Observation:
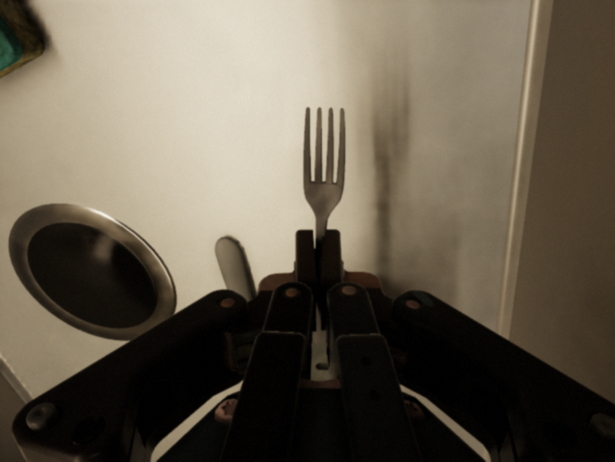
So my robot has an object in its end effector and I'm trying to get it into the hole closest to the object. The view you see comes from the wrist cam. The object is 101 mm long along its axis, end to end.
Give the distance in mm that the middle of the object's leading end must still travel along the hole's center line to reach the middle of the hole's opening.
12.2 mm

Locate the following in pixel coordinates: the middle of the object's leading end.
[319, 342]

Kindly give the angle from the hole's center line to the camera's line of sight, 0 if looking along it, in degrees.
41 degrees

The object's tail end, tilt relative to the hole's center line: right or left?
right

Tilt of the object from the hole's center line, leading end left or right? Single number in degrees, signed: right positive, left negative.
-10

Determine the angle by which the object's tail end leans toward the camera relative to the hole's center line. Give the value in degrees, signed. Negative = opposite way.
-2

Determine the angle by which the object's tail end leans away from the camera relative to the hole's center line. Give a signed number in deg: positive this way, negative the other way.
2

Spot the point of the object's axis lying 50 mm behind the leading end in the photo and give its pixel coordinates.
[321, 243]

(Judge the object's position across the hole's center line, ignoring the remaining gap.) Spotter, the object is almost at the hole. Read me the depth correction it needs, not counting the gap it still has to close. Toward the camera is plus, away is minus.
+2.9 mm

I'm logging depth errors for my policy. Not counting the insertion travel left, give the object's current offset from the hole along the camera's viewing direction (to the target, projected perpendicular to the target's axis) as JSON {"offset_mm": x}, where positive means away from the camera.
{"offset_mm": 2.9}

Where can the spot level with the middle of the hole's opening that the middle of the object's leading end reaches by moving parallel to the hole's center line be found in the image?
[323, 361]

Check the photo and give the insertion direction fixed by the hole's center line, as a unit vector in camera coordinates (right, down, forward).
[0.16, 0.85, 0.50]

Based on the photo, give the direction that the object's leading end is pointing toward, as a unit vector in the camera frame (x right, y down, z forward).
[0.00, 0.89, 0.46]

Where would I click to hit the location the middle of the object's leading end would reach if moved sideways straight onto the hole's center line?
[320, 347]

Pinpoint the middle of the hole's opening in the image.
[324, 366]
